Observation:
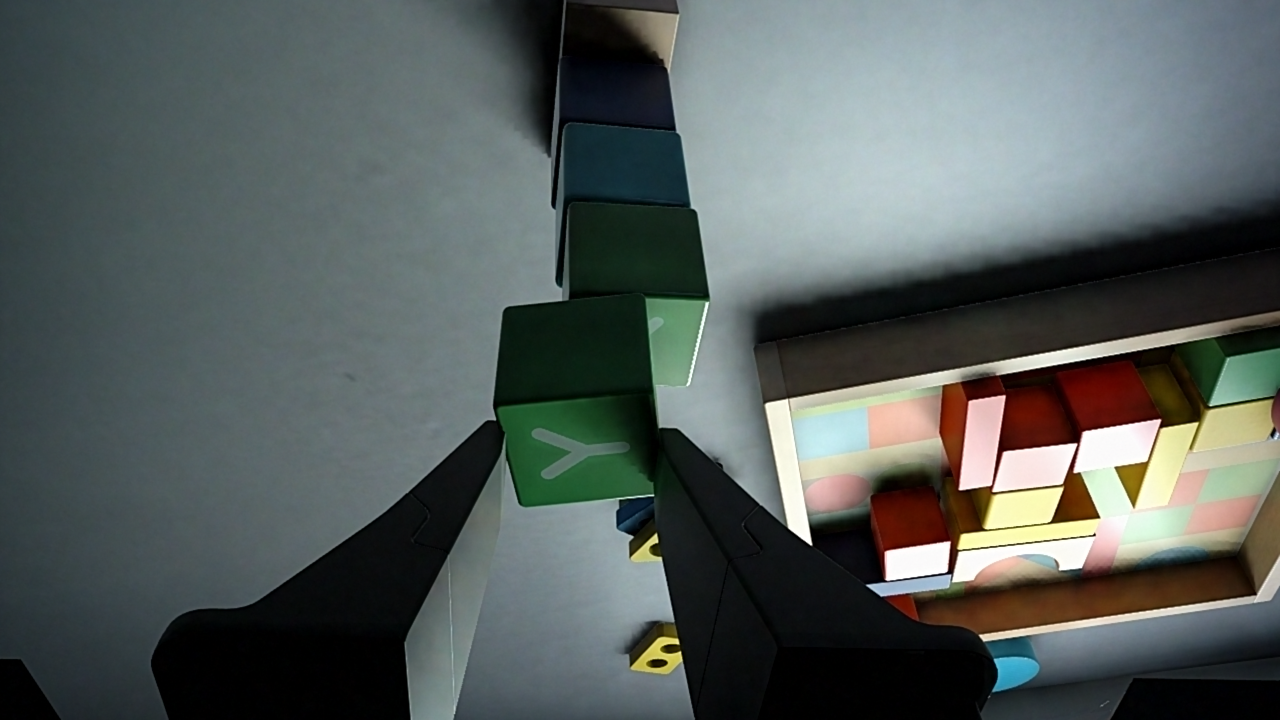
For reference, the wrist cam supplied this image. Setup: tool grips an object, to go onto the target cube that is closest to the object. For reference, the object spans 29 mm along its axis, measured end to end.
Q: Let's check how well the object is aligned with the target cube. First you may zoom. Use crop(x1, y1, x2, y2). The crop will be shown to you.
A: crop(370, 200, 800, 630)
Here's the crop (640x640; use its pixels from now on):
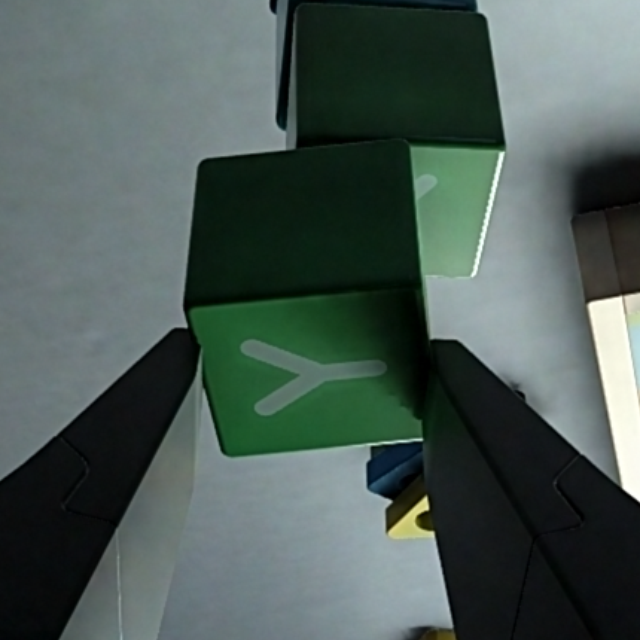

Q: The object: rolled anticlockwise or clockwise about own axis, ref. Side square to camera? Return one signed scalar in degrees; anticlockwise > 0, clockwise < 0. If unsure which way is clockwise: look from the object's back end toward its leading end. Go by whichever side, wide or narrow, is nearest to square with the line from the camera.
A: 7.4

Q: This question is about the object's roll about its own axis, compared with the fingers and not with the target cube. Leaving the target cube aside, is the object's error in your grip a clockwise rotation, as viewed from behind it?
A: No

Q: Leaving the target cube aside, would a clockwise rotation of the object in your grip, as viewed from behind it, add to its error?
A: No

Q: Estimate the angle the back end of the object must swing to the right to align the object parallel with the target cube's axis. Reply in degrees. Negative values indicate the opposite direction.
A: 0.4

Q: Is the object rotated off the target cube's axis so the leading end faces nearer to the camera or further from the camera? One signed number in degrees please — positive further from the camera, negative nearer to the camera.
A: 7.7

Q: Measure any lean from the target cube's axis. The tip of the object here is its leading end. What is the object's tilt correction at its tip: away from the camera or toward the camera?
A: The tip needs 7.7° toward the camera.

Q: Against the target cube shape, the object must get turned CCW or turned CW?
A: CW

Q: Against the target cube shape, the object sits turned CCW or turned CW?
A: CCW

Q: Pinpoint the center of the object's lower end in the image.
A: (316, 226)

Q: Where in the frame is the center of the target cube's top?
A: (392, 213)

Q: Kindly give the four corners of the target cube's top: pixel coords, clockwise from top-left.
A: (295, 136), (510, 145), (478, 282), (284, 276)

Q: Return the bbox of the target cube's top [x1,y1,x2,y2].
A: [284, 136, 510, 282]

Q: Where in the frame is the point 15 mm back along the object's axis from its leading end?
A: (316, 299)

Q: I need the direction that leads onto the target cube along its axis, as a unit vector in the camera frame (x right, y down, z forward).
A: [-0.06, -0.74, 0.67]

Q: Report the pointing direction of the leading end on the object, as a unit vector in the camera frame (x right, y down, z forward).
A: [-0.05, -0.65, 0.76]

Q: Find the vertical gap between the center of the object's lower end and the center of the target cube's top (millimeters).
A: 3

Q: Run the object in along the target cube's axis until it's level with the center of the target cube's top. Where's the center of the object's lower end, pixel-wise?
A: (316, 213)

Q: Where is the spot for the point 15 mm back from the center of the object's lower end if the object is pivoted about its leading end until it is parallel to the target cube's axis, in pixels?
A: (318, 309)
